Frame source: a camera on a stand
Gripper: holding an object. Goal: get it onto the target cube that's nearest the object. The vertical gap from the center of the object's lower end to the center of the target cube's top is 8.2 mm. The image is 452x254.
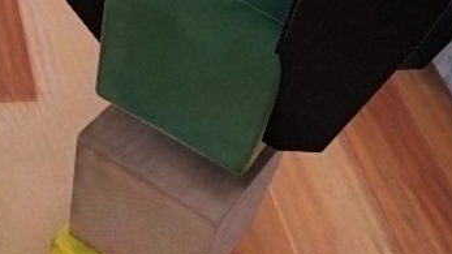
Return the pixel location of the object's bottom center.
[206, 88]
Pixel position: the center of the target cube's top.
[190, 130]
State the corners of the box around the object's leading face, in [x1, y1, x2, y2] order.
[90, 10, 313, 180]
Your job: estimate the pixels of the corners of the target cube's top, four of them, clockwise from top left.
[75, 134], [164, 51], [296, 126], [220, 222]
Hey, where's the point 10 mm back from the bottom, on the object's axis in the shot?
[220, 42]
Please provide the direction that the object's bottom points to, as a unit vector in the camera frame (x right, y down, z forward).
[-0.16, 0.52, 0.84]
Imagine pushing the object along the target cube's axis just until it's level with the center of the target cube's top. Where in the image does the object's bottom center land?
[197, 122]
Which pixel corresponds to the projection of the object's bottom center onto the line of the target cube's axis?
[199, 96]
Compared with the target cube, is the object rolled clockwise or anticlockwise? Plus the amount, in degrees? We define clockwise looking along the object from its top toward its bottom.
2° anticlockwise
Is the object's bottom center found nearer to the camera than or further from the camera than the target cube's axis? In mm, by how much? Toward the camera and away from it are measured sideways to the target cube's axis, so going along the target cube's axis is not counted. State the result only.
2.3 mm further
